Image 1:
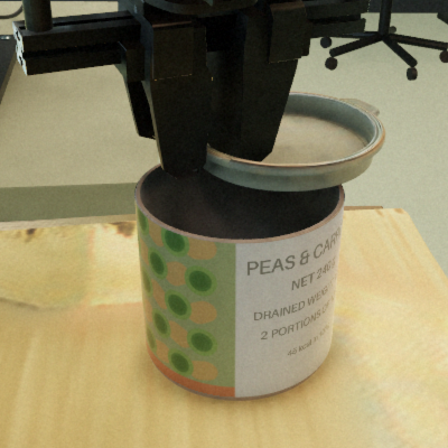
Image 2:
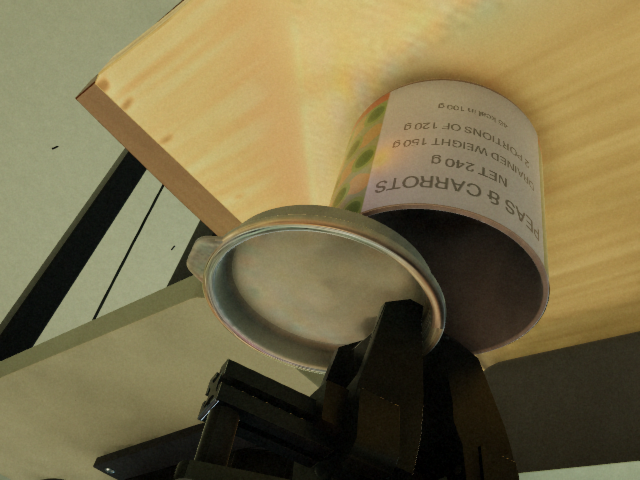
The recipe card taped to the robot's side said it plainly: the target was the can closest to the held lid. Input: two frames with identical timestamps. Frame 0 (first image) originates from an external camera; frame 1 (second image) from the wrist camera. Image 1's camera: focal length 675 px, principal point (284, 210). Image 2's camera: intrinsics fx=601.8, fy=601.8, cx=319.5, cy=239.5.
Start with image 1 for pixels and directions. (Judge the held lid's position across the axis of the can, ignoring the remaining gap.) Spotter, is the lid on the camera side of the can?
No

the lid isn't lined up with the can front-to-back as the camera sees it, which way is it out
back, away from the camera

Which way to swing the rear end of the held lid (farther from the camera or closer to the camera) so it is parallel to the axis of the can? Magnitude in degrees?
farther, 1°
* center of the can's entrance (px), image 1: (240, 187)
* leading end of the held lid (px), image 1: (284, 150)
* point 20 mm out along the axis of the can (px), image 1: (241, 125)
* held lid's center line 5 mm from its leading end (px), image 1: (284, 136)
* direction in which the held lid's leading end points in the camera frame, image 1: [-0.03, 0.87, 0.50]
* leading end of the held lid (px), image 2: (326, 283)
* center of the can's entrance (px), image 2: (425, 291)
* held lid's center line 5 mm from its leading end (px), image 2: (323, 297)
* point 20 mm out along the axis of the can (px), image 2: (417, 353)
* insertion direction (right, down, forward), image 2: [0.21, -0.71, 0.67]
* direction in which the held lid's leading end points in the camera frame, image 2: [0.19, -0.71, 0.67]
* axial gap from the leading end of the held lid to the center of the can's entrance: 2.6 mm
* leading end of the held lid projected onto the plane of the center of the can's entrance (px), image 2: (328, 275)
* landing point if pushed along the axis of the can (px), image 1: (283, 157)

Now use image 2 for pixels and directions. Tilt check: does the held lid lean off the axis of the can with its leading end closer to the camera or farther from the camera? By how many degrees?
0°
